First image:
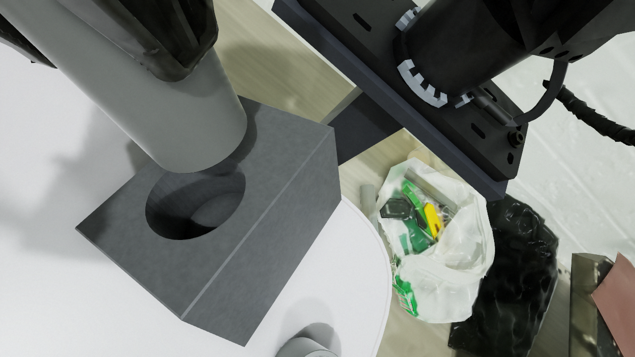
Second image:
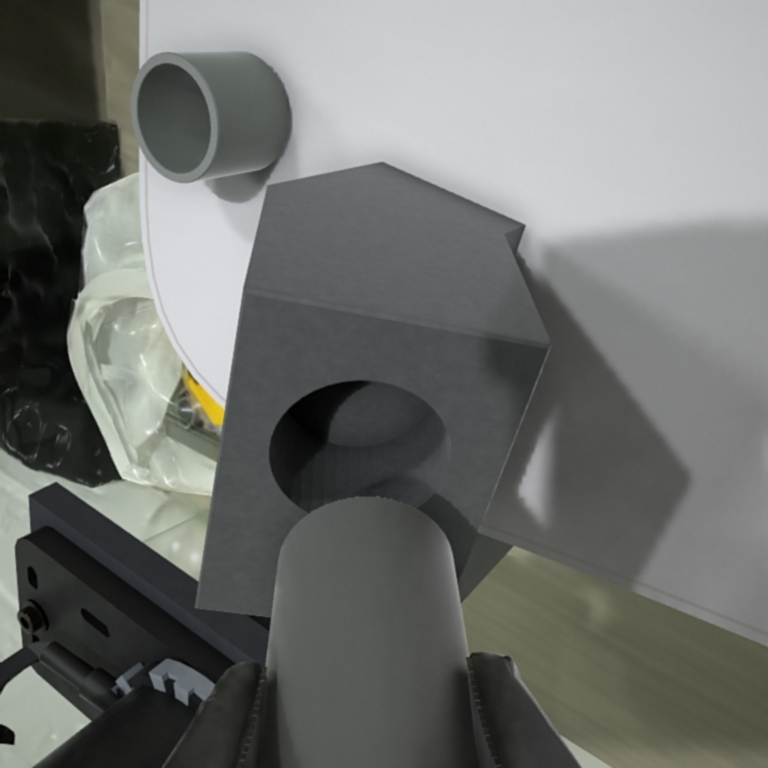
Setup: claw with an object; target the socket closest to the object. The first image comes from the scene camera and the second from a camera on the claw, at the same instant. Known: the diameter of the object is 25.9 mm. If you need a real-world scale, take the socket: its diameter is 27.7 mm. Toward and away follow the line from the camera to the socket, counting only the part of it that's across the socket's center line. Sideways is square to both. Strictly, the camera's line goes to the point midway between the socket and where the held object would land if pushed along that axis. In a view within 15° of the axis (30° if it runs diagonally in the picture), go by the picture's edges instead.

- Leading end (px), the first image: [200, 133]
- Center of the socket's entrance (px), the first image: [195, 192]
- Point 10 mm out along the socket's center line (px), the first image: [177, 170]
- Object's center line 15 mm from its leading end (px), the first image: [168, 88]
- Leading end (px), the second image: [365, 565]
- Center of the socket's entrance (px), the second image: [360, 457]
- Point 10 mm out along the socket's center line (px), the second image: [361, 500]
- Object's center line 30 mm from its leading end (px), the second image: [369, 737]
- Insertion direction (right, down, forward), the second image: [-0.04, -0.54, 0.84]
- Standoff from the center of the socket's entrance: 11.0 mm
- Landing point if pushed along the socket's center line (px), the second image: [364, 515]
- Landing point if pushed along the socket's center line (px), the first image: [216, 159]
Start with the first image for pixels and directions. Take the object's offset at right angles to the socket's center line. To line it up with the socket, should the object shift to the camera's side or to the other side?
the camera's side
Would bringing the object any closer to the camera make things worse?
No
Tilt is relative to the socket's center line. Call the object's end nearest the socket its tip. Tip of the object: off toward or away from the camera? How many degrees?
Away, 2.7°
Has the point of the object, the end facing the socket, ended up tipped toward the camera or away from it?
Away from it
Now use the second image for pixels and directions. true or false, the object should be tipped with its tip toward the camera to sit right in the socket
true
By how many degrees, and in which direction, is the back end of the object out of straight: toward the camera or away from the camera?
4.5°, toward the camera
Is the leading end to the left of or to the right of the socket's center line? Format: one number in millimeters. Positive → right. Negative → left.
0.4
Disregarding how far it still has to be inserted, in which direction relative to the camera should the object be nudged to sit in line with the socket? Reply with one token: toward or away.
toward
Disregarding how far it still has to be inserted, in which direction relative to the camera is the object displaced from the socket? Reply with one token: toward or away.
away
